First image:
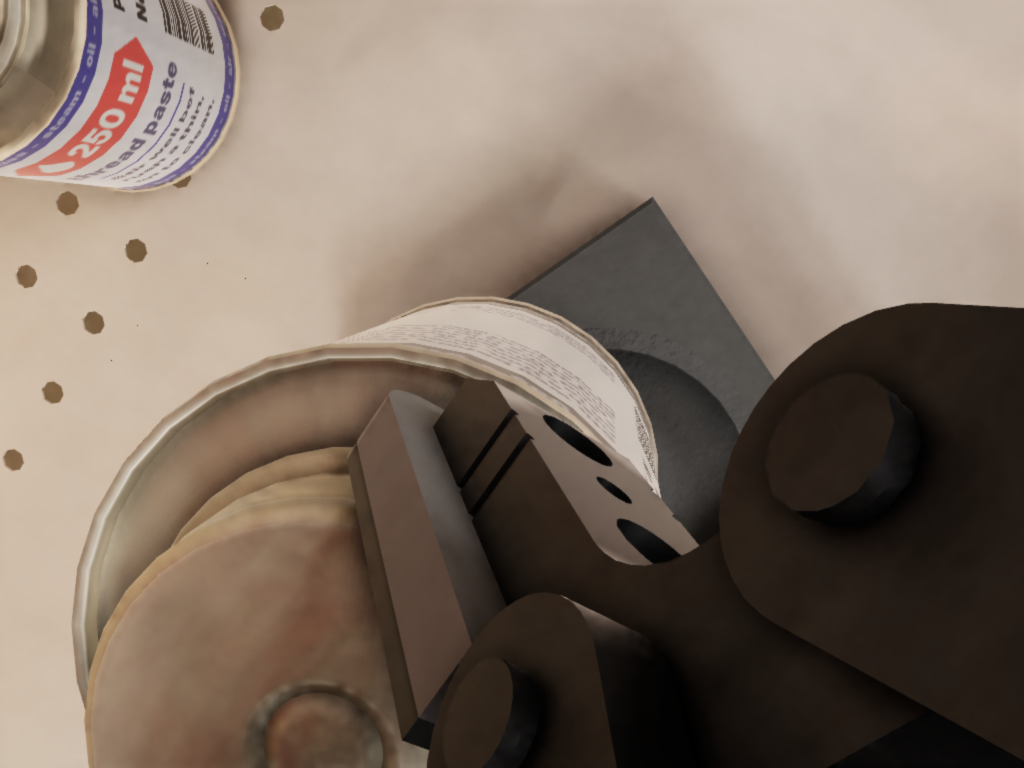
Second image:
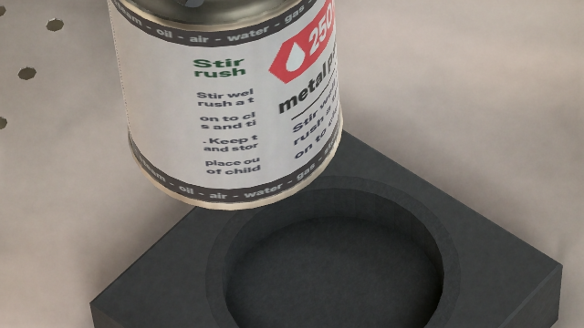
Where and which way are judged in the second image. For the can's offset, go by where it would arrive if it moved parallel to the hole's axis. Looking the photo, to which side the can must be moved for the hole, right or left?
Right
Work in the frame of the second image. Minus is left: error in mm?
-27.1 mm
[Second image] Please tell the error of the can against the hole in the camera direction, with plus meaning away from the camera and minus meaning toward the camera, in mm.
+14.5 mm
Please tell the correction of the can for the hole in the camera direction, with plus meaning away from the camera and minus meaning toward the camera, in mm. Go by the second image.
-14.5 mm
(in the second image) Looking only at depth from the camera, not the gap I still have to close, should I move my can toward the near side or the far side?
Toward the near side.
